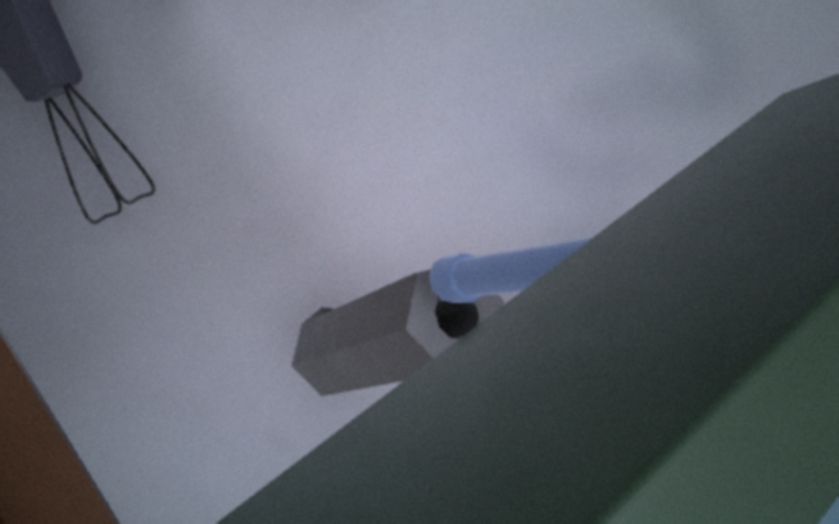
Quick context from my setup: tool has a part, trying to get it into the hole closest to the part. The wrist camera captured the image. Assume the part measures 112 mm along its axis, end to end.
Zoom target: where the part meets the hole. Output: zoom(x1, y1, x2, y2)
zoom(340, 160, 580, 400)
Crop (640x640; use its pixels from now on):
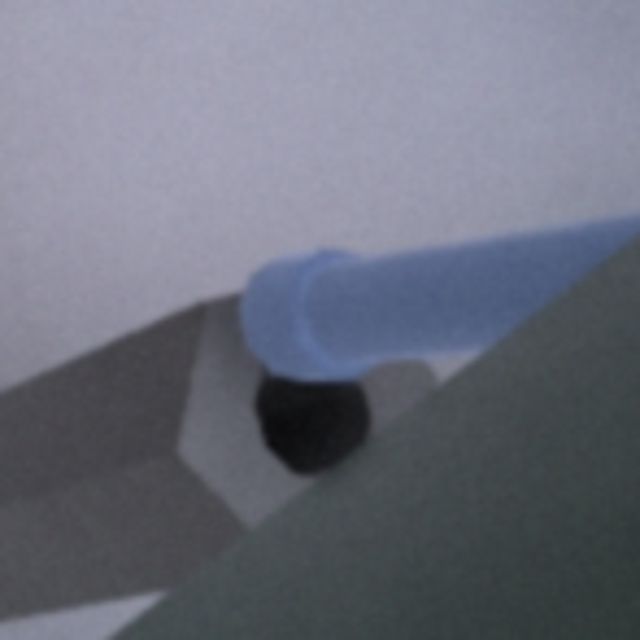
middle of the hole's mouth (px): (312, 414)
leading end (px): (288, 319)
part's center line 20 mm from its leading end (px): (441, 301)
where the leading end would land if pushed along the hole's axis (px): (257, 331)
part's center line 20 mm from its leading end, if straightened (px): (463, 248)

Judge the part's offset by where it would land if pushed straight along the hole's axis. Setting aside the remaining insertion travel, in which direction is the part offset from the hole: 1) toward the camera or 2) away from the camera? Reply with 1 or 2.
1

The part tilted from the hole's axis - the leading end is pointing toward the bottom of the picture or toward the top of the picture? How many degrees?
6° up

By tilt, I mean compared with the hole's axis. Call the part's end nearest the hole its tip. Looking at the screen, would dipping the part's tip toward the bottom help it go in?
Yes

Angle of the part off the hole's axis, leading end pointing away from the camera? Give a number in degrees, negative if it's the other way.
6

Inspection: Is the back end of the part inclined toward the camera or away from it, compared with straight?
The back end is inclined 6° toward the camera.
